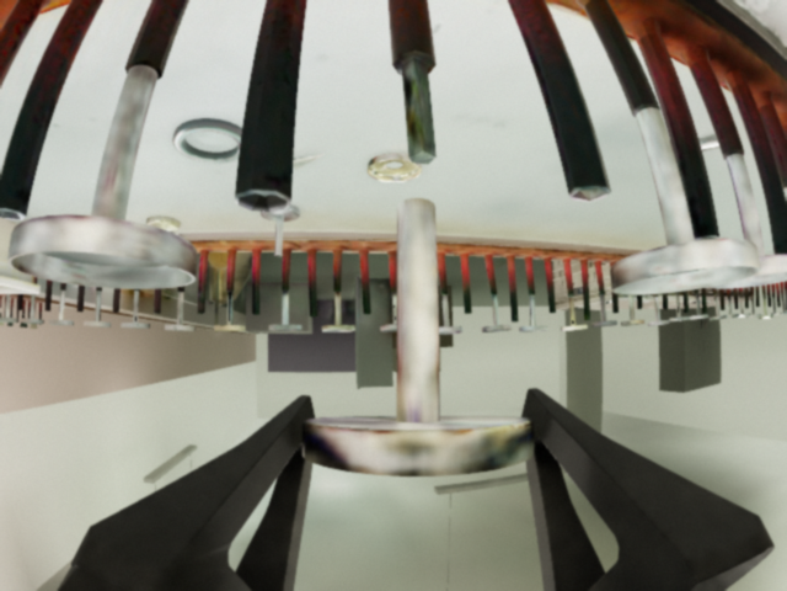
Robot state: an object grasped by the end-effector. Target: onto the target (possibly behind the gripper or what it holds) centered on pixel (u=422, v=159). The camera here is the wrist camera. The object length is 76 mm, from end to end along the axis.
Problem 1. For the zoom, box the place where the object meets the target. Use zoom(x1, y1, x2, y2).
zoom(330, 120, 520, 310)
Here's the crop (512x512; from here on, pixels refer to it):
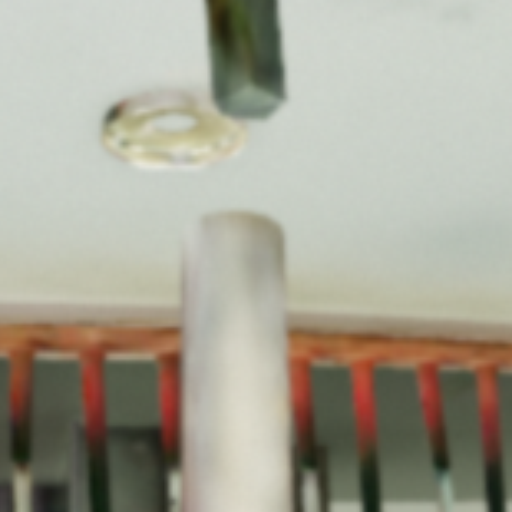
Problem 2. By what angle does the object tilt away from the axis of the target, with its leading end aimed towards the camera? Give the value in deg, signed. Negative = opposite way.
-8
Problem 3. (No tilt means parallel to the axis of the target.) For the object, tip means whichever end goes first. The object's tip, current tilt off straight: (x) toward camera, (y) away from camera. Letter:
y
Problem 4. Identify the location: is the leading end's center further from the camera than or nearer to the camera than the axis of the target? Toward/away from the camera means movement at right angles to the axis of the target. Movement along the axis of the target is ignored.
further
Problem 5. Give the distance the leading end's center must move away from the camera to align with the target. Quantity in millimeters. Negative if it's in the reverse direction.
-4.8
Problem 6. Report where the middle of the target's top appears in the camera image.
[249, 108]
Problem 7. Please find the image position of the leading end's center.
[232, 235]
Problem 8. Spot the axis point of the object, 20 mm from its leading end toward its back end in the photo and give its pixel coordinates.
[235, 391]
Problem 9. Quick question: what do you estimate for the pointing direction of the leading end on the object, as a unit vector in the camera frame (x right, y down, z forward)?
[0.00, -0.97, 0.26]
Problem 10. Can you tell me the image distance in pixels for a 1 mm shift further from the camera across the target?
3.7
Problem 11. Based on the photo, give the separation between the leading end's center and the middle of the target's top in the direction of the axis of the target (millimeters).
14.8
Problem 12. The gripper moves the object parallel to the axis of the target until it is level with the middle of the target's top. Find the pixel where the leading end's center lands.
[228, 125]
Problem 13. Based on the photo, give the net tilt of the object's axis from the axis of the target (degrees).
8
